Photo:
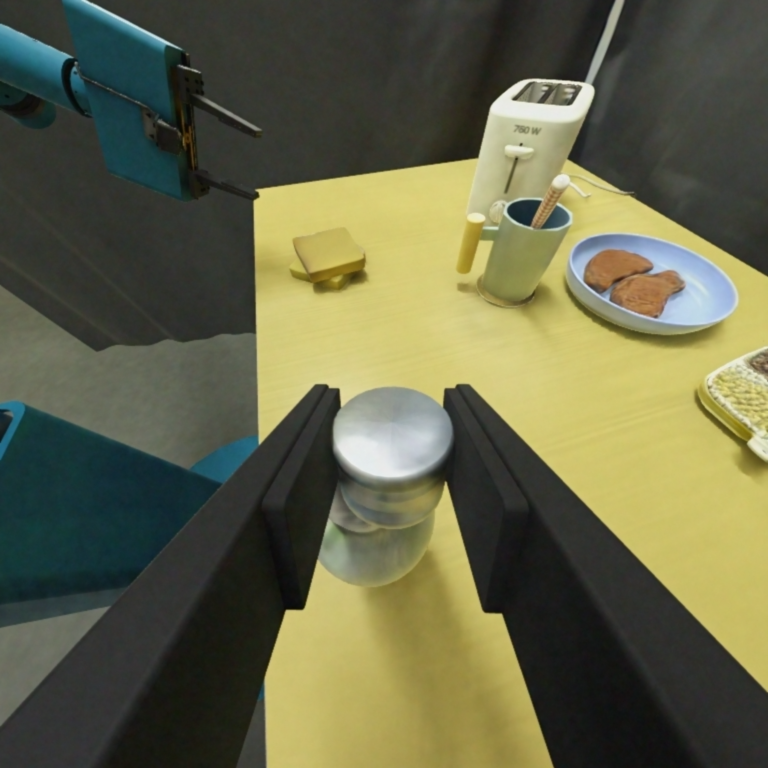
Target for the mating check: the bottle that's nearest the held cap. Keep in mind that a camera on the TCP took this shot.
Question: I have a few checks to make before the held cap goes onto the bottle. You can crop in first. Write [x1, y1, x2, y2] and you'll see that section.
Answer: [230, 360, 500, 630]
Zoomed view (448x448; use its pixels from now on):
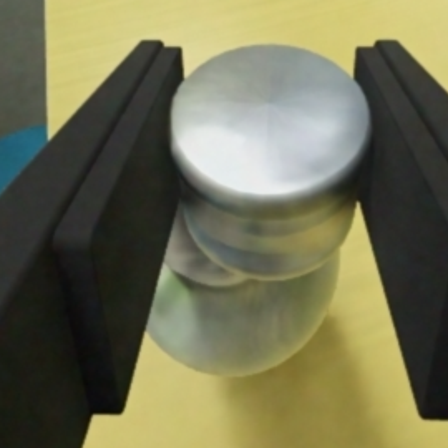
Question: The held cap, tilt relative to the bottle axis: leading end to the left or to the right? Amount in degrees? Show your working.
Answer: Leading end at (268, 195)
20 mm back along its center line: (269, 115)
If it were straight, that would be at (269, 159)
The difference has a component of 0.7 px to the right
At about 7.26 px/mm, that's 0.7 / 7.26 = 0.1 mm
Its rear end leans asin(0.1 / 20) = 0° that way
So: 0°
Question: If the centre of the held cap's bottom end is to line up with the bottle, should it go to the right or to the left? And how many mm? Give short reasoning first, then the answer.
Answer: Leading end at (268, 195), bottle at (211, 197)
Gap along the axis ≈ 7.7 mm
Pushed straight on, it lands at (268, 204)
Its miss has a component of 57.3 px to the right
Scale that way ≈ 5.34 px/mm
Offset = 57.3 / 5.34 = 10.7 mm
So: 10.7 mm left
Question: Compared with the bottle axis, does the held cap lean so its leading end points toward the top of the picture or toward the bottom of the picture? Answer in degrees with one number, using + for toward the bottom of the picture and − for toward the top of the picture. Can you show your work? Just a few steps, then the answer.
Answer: Leading end at (268, 195)
20 mm back along its center line: (269, 115)
If it were straight, that would be at (269, 159)
The difference has a component of 47.5 px toward the top of the picture
At about 6.99 px/mm, that's 47.5 / 6.99 = 6.8 mm
Its rear end leans asin(6.8 / 20) = 20° that way, so its leading end points toward the bottom of the picture
So: +20
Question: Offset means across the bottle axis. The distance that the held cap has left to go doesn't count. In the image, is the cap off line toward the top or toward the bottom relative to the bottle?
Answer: Toward the bottom
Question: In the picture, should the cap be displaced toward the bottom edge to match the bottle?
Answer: No
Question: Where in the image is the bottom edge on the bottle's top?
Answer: (207, 279)
